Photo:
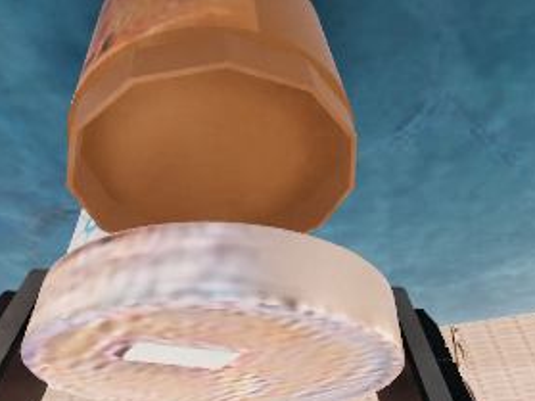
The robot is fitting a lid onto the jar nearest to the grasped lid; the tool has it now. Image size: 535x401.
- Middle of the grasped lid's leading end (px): (223, 314)
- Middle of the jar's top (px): (219, 187)
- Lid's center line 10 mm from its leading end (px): (220, 355)
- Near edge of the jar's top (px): (214, 61)
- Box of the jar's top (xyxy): [66, 61, 356, 260]
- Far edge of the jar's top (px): (222, 260)
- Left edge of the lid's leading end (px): (53, 311)
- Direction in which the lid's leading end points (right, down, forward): [-0.01, -0.76, 0.65]
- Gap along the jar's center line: 28.8 mm
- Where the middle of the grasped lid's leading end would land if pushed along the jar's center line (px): (220, 222)
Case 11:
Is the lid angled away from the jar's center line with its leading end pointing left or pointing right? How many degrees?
6 deg right
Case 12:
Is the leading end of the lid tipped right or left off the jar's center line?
Right
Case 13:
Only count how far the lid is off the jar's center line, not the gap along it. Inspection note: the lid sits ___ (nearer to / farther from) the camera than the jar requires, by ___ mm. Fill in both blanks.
Farther from, 16.1 mm
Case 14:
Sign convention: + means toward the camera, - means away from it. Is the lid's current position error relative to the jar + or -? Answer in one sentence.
The error is -.
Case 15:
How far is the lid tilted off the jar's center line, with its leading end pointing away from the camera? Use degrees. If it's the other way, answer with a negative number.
-1
